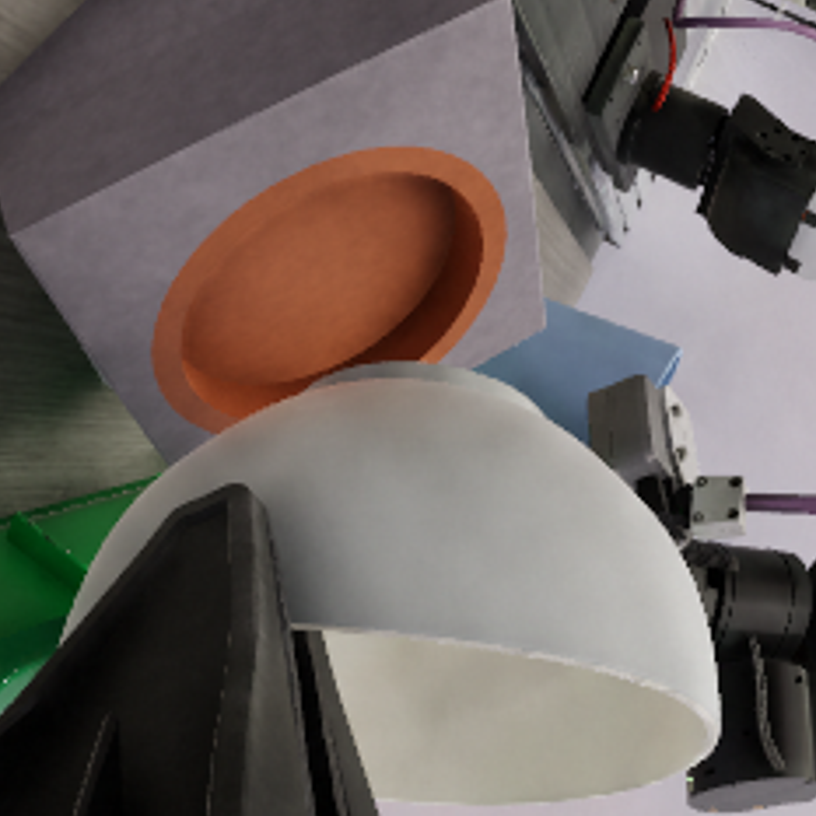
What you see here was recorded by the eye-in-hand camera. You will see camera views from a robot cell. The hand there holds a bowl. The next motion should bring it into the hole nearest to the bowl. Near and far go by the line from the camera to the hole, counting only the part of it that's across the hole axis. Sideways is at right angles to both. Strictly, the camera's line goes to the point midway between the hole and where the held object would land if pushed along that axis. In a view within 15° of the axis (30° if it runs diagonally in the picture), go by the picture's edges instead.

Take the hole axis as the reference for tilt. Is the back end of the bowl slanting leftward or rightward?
It slants leftward.
